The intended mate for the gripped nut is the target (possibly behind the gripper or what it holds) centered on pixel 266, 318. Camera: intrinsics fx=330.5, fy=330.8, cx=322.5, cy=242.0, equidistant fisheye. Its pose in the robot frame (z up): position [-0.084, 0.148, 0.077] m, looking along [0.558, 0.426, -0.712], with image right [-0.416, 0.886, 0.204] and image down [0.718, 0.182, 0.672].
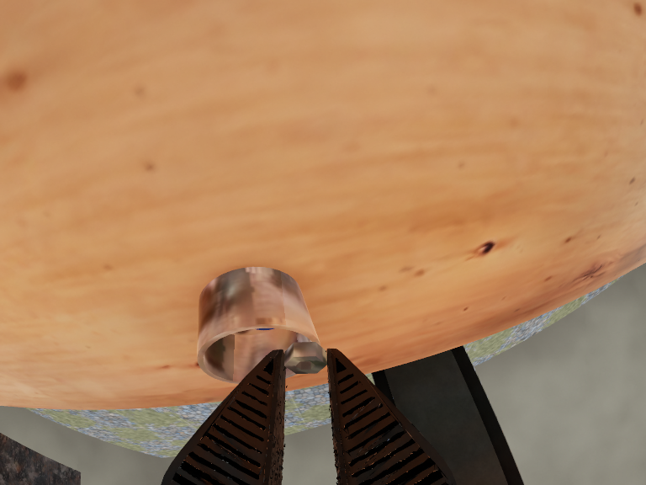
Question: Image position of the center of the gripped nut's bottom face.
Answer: (305, 351)

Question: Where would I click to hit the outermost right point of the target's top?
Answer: (288, 315)

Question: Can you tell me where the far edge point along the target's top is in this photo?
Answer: (269, 330)

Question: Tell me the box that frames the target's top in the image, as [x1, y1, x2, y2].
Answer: [245, 305, 288, 330]

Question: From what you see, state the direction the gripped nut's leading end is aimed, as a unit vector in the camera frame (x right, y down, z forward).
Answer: [-0.04, -0.65, 0.76]

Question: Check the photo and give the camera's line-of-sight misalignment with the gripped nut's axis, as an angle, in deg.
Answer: 60°

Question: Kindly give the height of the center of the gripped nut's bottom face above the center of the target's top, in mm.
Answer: 20 mm

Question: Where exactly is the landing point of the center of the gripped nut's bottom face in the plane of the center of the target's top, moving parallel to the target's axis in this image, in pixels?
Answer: (295, 300)

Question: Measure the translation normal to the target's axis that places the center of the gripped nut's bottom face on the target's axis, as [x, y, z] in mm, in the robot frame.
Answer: [12.4, -6.5, 0.0]

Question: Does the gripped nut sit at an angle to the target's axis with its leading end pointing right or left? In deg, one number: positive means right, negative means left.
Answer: 10

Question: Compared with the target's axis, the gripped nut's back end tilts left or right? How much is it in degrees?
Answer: left, 10°

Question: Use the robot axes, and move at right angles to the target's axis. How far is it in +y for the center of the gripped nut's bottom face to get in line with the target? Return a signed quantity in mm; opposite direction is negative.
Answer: -7

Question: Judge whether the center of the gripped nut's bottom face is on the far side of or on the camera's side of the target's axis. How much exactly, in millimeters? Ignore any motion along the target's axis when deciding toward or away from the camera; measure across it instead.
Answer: camera's side, 9 mm

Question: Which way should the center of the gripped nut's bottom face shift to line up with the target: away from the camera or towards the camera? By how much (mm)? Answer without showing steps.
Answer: away, 9 mm

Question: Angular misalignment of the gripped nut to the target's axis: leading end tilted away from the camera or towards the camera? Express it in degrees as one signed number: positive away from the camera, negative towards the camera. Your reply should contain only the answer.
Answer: 3

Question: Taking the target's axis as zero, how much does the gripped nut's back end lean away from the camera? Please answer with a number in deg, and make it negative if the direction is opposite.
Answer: -3

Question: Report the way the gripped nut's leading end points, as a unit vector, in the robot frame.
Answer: [-0.03, 0.17, -0.98]

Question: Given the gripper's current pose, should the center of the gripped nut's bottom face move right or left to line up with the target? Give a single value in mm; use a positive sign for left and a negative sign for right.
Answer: 11

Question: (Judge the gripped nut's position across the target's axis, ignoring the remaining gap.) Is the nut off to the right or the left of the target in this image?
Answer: The right
